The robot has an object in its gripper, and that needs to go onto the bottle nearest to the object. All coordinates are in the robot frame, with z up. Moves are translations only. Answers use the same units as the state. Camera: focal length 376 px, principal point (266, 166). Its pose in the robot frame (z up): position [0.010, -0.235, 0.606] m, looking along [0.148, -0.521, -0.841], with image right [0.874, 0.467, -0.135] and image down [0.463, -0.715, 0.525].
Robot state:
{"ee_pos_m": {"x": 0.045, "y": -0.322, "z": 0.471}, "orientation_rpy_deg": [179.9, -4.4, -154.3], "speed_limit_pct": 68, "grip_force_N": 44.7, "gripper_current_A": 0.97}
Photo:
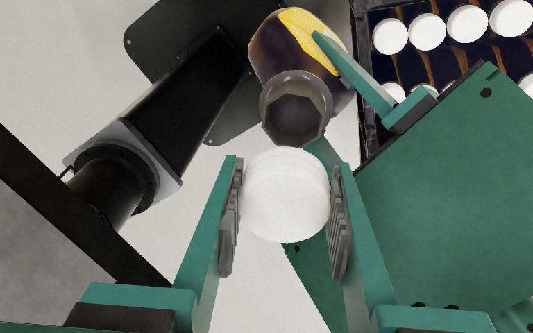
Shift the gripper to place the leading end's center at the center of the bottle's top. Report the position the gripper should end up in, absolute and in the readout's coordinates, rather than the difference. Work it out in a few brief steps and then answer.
Now at {"x": 0.045, "y": -0.322, "z": 0.471}
Move by {"x": -0.007, "y": 0.013, "z": -0.031}
x: 0.045 - 0.007 = 0.038
y: -0.322 + 0.013 = -0.309
z: 0.471 - 0.031 = 0.440
Final answer: {"x": 0.038, "y": -0.309, "z": 0.440}
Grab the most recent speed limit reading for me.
68%
